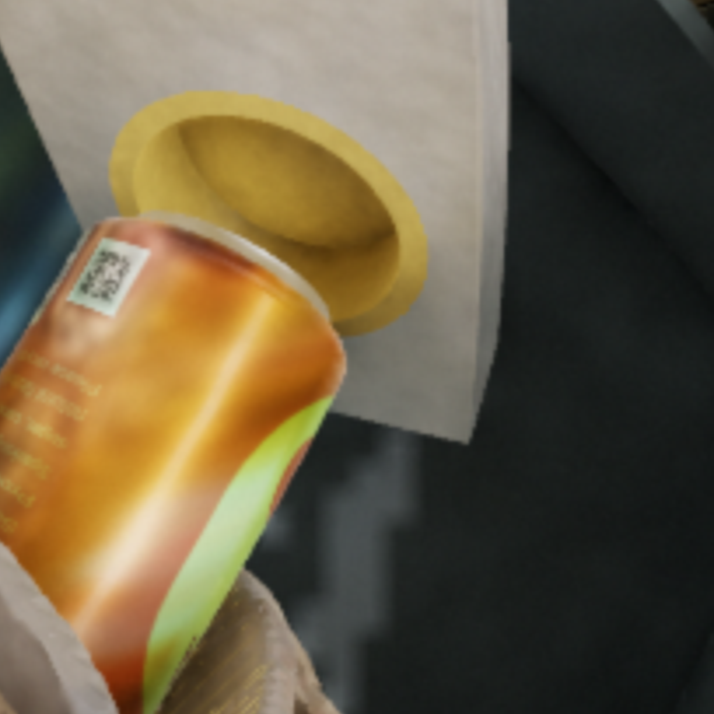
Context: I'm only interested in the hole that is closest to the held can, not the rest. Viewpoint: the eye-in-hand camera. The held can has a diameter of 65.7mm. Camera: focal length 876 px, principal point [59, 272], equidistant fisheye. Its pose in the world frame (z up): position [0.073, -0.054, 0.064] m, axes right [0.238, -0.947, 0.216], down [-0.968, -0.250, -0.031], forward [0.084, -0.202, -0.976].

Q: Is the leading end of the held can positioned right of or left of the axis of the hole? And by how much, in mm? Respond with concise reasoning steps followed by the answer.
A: Leading end at [232, 271], hole at [262, 228]
Gap along the axis ≈ 14.5 mm
Pushed straight in, it lands at [255, 226]
Its miss has a component of 6.8 px left
Scale that way ≈ 4.28 px/mm
Offset = 6.8 / 4.28 = 1.6 mm
=> 1.6 mm left
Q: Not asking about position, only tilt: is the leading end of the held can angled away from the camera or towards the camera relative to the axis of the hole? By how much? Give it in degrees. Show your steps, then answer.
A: If it were straight, the held can would be seen about 55° from end-on
It's seen about 73° from end-on
Its tail end leans 73 - 55 = 18° away from the camera, so its leading end points towards the camera
=> 18° towards
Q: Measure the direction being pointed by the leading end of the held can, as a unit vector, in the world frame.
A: [0.95, -0.31, -0.05]
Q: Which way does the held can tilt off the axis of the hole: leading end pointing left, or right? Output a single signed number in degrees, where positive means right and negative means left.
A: 1
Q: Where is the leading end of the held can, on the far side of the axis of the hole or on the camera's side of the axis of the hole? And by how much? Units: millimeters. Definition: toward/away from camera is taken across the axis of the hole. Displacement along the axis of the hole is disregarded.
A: 0.2 mm to the far side
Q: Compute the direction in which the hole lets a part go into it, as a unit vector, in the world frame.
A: [0.86, -0.37, -0.35]
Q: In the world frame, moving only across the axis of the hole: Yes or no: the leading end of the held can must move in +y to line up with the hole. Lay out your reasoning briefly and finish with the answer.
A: Move right ≈ 1.6 mm, along [-0.25, -0.90, 0.35]
Move away from the camera ≈ -0.2 mm, along [-0.44, -0.21, -0.87]
y: 1.6 × -0.9 + -0.2 × -0.21 = -1.4 mm
=> no
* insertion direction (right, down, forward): [0.48, -0.73, 0.49]
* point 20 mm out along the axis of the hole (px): [229, 292]
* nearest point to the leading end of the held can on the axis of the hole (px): [239, 273]
